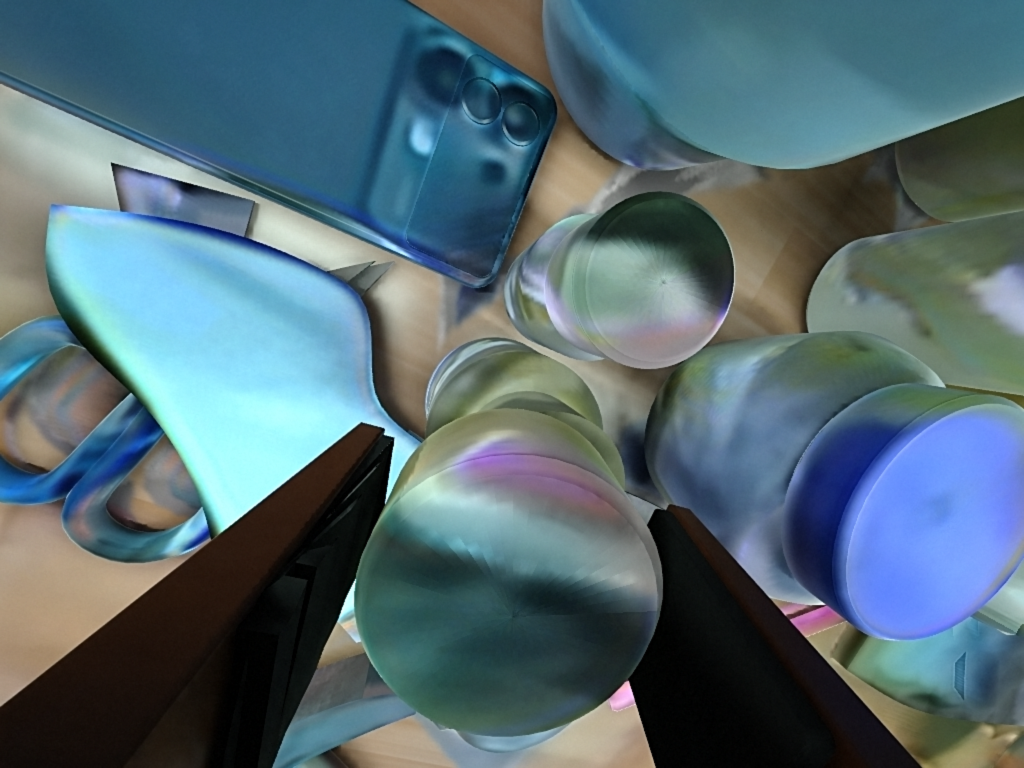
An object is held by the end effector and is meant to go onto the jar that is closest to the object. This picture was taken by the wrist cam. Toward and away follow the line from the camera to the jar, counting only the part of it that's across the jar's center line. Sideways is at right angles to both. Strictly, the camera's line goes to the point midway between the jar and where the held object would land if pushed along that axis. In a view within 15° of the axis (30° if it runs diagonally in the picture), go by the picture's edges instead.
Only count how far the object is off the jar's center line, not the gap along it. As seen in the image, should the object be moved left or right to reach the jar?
Right

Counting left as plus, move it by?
-11 mm

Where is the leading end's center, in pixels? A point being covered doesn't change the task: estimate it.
[505, 524]

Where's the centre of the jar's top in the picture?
[548, 491]

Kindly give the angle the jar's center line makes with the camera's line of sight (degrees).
32.2 degrees

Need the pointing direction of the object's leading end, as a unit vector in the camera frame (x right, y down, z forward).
[-0.05, -0.21, 0.98]

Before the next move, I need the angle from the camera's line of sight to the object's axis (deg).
33.0 degrees

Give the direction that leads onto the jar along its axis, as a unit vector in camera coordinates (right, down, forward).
[-0.19, -0.19, 0.96]

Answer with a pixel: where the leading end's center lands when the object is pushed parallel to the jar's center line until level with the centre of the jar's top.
[499, 505]
